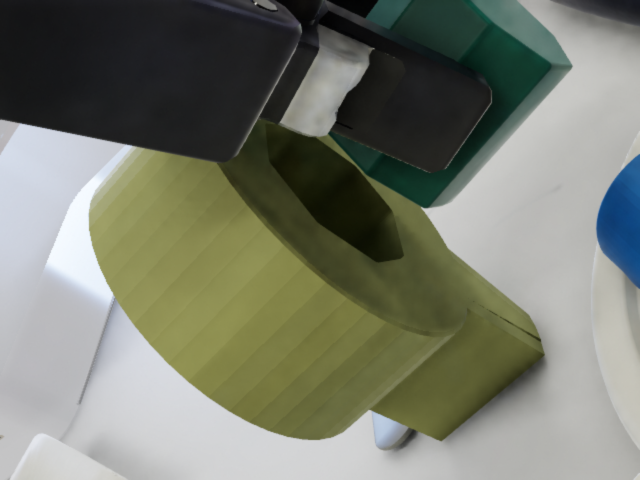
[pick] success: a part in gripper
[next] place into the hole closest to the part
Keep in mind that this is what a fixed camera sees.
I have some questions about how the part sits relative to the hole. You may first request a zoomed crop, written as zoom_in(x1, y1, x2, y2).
zoom_in(210, 0, 600, 390)
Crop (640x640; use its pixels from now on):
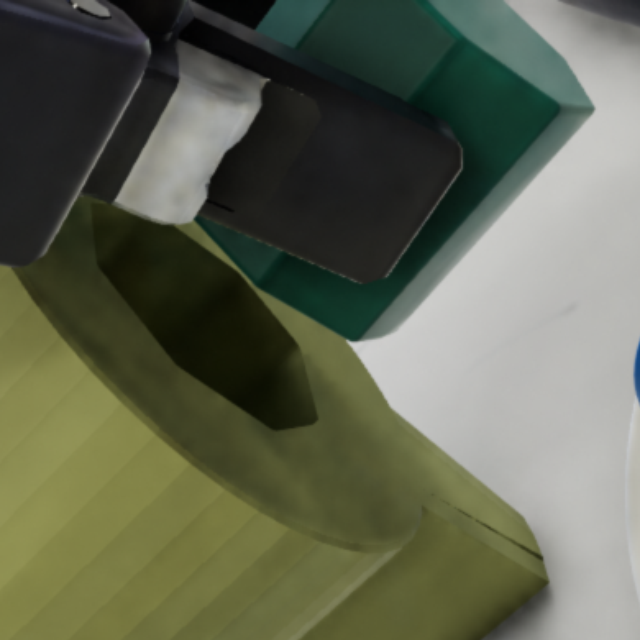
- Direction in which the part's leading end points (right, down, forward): [-0.58, 0.70, 0.42]

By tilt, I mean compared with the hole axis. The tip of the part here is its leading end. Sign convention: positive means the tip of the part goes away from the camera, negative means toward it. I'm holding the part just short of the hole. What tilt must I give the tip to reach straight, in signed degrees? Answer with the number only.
-2

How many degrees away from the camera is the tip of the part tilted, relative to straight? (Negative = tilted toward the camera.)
2°

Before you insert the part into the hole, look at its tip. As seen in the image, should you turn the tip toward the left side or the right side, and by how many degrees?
The left side, 5 degrees

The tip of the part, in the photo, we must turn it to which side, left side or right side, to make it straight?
left
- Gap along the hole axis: 14.4 mm
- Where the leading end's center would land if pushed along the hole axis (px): (212, 317)
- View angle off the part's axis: 71°

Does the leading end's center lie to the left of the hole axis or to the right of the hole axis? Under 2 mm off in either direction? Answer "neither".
neither

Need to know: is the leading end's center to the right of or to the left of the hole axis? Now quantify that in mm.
0.5 mm right
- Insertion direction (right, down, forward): [-0.65, 0.65, 0.38]
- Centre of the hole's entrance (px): (209, 314)
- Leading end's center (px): (283, 245)
